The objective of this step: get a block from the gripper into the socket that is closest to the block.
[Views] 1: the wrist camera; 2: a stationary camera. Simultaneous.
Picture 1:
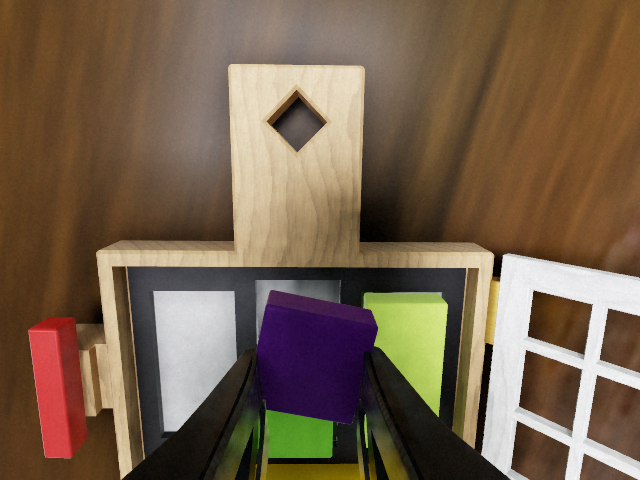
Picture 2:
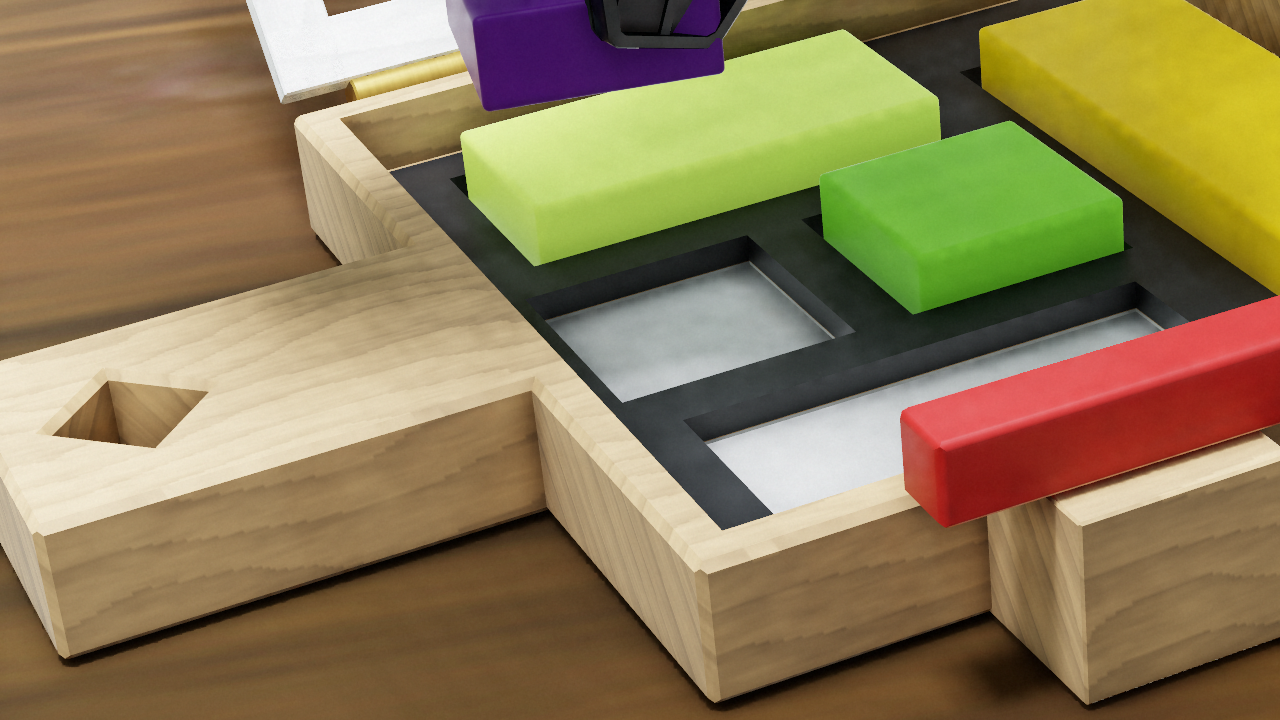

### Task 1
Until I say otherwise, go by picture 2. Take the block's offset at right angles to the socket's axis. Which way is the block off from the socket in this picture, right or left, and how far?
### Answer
Left, 8.6 mm

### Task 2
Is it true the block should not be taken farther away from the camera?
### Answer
Yes

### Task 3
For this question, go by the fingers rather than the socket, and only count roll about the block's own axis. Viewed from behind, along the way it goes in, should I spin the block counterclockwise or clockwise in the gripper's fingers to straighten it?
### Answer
counterclockwise

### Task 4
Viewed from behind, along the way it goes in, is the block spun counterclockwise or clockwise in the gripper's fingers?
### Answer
clockwise

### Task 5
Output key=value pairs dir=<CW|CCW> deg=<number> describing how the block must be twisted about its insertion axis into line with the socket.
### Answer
dir=CCW deg=12

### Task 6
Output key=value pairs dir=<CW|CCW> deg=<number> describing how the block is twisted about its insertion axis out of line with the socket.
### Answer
dir=CW deg=12

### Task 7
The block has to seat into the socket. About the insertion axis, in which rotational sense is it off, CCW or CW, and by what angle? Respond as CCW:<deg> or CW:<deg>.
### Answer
CW:12
